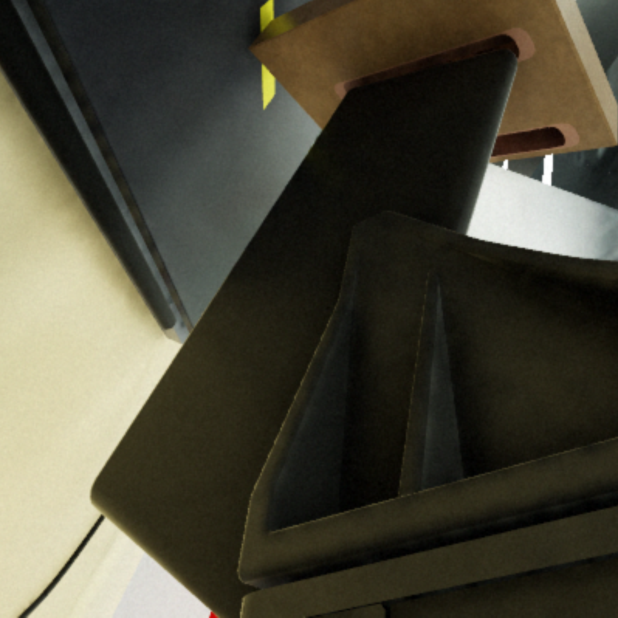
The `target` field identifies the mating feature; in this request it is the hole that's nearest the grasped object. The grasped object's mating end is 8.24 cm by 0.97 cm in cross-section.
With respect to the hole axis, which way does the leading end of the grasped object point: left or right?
Right
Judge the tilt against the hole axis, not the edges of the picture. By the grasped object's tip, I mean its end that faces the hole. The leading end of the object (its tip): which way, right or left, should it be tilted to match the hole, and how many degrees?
Left, 3.5°
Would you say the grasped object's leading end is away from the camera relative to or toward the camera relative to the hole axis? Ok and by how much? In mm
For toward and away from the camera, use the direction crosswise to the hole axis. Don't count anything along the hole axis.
2 mm toward
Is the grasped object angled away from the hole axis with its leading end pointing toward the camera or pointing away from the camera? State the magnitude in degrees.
0.7° away
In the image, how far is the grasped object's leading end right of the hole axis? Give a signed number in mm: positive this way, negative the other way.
2
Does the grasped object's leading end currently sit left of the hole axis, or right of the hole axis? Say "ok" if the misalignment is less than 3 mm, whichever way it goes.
ok
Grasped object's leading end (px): (425, 75)
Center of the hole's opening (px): (421, 72)
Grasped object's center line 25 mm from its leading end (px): (404, 115)
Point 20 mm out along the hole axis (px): (408, 105)
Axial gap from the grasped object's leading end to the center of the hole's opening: 3 mm
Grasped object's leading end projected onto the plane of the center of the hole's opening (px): (426, 70)
